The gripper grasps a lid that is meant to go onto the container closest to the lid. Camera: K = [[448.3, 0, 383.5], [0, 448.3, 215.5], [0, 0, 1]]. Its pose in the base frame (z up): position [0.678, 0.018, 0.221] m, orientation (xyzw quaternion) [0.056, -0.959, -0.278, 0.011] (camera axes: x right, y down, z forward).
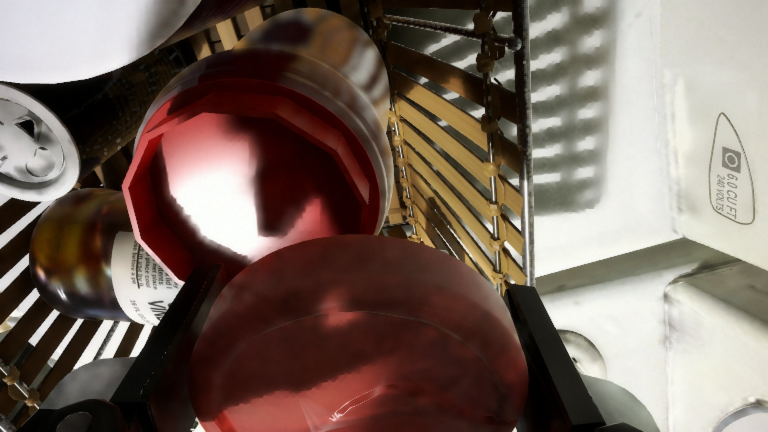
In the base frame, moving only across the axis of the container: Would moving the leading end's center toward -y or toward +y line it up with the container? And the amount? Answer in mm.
14 mm -y
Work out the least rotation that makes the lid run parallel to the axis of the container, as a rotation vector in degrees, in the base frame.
[1, 1, 0]
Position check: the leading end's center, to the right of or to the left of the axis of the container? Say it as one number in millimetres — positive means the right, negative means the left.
32
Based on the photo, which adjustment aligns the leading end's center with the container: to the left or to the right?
Left
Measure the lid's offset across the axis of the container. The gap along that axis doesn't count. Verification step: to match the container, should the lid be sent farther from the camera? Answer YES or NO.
NO
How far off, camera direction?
9 mm too far from the camera.
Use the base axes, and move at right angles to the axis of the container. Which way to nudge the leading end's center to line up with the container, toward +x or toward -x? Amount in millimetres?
30 mm +x
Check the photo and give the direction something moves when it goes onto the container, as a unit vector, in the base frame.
[0.00, 0.00, -1.00]
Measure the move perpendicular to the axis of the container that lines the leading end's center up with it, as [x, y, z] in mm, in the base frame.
[30.0, -14.3, 0.0]
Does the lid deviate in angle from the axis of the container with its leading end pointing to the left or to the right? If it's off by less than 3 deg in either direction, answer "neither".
neither
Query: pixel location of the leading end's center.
(361,357)
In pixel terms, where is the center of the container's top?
(248,223)
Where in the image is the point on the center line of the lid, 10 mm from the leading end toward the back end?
(360,398)
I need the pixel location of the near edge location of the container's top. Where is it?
(265,111)
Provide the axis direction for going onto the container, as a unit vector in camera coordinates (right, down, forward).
[0.01, -0.53, 0.85]
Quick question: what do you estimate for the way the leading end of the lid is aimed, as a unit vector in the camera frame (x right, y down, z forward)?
[-0.01, -0.54, 0.84]
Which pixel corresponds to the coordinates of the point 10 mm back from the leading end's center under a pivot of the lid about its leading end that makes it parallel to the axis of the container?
(358,398)
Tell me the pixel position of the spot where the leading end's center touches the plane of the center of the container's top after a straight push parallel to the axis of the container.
(366,280)
